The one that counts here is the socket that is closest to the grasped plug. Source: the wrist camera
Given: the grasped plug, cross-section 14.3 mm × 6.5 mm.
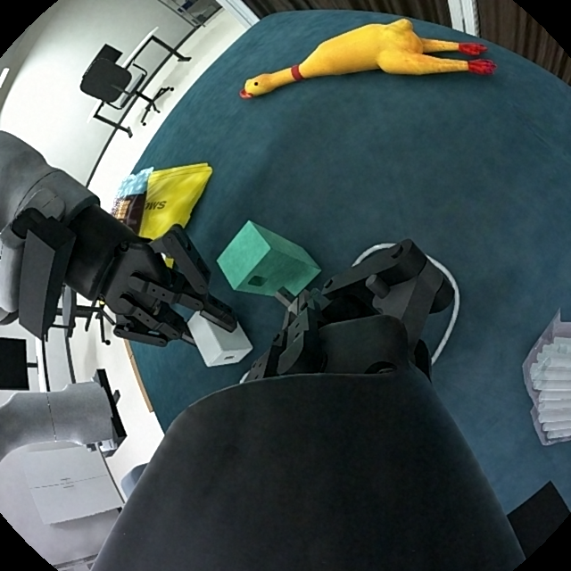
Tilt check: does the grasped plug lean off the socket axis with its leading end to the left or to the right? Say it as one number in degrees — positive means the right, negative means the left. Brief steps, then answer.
Leading end at (278, 290)
10 mm back along its center line: (290, 300)
If it were straight, that would be at (286, 302)
The difference has a component of 3.8 px to the right
At about 1.57 px/mm, that's 3.8 / 1.57 = 2.4 mm
Its back end leans asin(2.4 / 10) = 14° that way, so its leading end points to the left
Answer: -14
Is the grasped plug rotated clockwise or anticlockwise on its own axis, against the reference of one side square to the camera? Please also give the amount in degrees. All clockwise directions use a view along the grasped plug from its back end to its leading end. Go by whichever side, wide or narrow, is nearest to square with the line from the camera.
25 deg anticlockwise
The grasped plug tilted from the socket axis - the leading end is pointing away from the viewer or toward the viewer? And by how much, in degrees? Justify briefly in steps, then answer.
Leading end at (278, 290)
10 mm back along its center line: (290, 300)
If it were straight, that would be at (286, 302)
The difference has a component of 2.2 px away from the viewer
At about 0.61 px/mm, that's 2.2 / 0.61 = 3.6 mm
Its back end leans asin(3.6 / 10) = 21° that way, so its leading end points toward the viewer
Answer: 21 deg toward
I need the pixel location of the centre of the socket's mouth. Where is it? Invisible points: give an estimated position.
(257, 281)
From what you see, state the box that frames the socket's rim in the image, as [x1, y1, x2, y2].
[246, 275, 268, 287]
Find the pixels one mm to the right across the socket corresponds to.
1.5
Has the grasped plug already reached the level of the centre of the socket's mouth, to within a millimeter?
No
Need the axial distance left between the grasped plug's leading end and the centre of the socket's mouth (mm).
14.8
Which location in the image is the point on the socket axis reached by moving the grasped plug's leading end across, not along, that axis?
(269, 297)
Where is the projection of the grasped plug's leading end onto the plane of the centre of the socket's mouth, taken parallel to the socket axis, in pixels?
(266, 274)
